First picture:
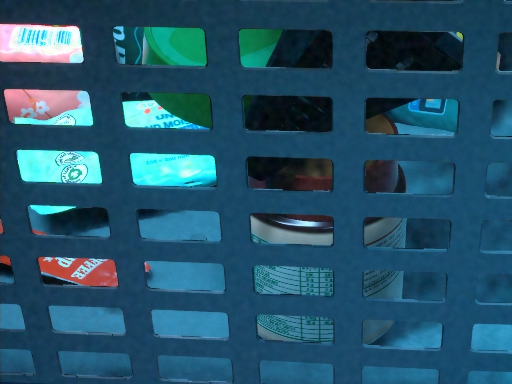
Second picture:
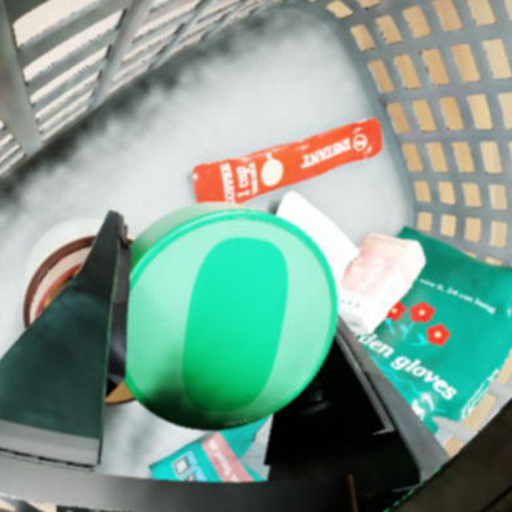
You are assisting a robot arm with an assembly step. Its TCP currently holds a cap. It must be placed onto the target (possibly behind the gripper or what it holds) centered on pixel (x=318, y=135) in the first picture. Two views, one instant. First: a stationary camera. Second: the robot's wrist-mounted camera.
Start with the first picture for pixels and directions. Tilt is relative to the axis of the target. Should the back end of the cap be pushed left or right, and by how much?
Left, 6°

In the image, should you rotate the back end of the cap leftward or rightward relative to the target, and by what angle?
Leftward, 6°

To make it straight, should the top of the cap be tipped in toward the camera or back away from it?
It should be tipped 7 degrees back away from the camera.

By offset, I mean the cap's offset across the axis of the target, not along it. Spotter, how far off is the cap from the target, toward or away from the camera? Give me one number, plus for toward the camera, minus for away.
-8 mm

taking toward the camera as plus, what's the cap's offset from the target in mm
-8 mm
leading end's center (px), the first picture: (233, 74)
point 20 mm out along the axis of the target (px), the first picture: (318, 88)
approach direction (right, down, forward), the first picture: [0.03, 0.83, 0.56]
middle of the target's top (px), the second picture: (114, 336)
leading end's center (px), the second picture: (214, 308)
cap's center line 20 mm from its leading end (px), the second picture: (235, 332)
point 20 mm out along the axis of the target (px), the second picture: (128, 362)
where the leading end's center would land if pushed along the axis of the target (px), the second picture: (188, 288)
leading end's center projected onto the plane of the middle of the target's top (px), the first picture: (236, 125)
